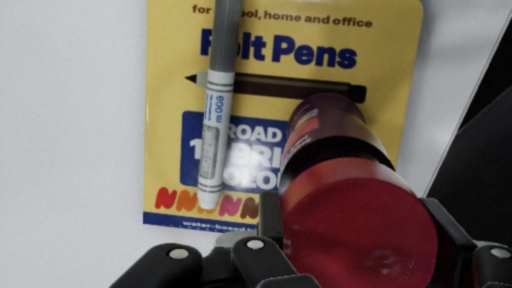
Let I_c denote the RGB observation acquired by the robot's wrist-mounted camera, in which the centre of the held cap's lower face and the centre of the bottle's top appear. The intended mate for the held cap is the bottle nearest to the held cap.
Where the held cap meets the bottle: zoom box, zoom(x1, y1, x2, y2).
zoom(180, 38, 430, 288)
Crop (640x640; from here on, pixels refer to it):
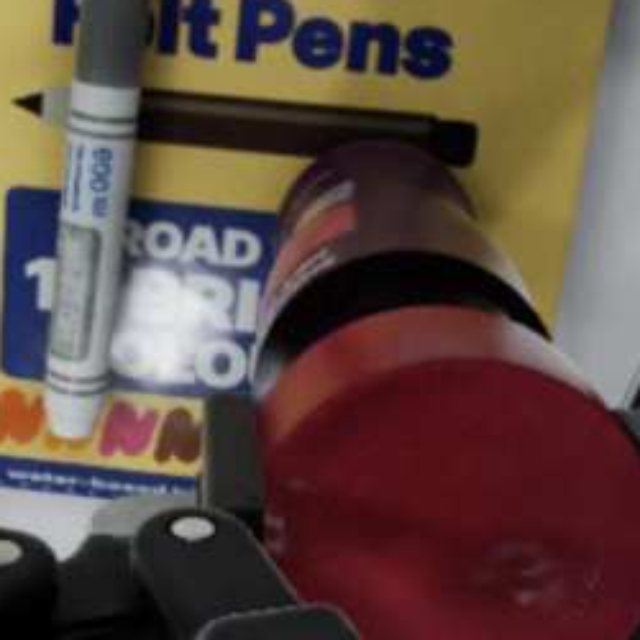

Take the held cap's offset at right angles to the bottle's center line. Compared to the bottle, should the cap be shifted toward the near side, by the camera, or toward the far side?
Toward the far side, 3.3 mm.

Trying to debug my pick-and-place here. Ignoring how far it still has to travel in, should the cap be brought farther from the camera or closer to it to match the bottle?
Farther

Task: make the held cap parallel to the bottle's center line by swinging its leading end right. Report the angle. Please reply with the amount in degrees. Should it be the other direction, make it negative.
3.7

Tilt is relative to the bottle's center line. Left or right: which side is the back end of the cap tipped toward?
Right
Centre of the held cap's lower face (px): (425, 482)
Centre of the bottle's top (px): (410, 426)
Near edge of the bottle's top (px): (385, 297)
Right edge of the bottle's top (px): (551, 402)
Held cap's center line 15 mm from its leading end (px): (445, 537)
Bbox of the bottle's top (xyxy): [273, 297, 550, 548]
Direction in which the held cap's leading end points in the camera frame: [0.03, -0.27, 0.96]
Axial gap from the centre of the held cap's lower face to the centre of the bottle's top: 25.1 mm
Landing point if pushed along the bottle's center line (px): (410, 406)
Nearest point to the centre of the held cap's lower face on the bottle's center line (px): (425, 505)
